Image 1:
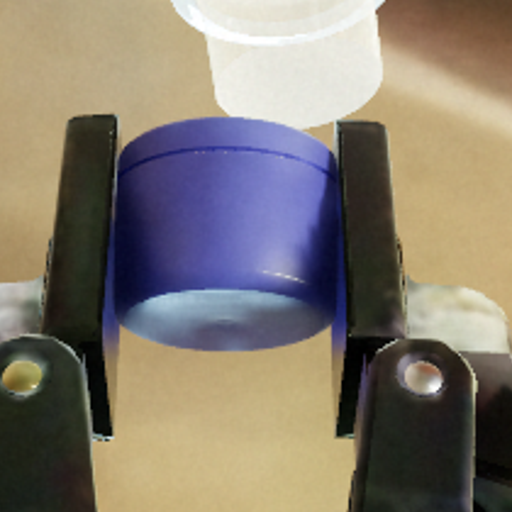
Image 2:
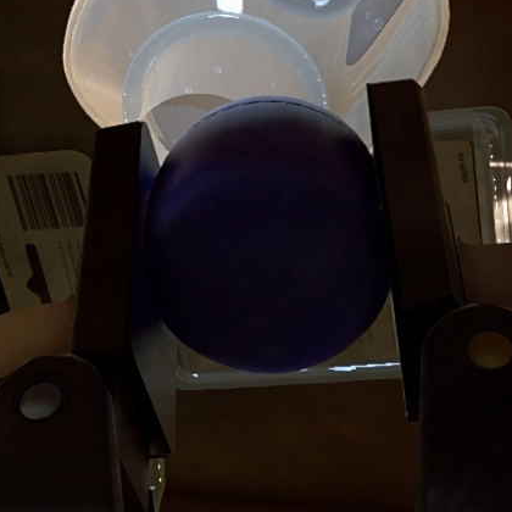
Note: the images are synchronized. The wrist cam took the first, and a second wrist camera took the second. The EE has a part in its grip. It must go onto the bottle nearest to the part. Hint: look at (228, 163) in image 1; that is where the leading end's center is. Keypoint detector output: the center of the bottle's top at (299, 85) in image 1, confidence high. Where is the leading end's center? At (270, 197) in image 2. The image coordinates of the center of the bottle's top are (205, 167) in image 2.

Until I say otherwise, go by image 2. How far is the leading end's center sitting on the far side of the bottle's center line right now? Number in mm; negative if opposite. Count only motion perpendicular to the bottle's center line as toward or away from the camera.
-5

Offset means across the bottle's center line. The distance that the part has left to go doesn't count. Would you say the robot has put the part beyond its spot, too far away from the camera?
No

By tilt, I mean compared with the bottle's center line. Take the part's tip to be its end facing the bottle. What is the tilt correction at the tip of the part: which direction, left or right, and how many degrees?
Right, 4°

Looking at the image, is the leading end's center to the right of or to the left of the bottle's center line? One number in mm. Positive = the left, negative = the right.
-10

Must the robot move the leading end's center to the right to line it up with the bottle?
no

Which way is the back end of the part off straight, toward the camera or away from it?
Toward the camera, by 7°.
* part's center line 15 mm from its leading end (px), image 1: (226, 271)
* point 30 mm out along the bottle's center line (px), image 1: (328, 285)
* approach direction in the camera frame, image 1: [-0.13, -0.87, 0.48]
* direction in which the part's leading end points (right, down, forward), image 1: [-0.01, -0.91, 0.41]
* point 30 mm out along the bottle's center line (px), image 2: (163, 283)
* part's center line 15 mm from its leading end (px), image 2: (268, 247)
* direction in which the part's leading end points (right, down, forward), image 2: [0.04, -0.40, 0.92]
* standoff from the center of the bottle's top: 11 mm
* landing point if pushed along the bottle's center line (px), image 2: (279, 159)
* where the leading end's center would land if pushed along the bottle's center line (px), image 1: (220, 92)

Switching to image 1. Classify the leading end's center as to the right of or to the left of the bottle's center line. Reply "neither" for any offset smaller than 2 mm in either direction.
left

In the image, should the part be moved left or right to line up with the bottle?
Right
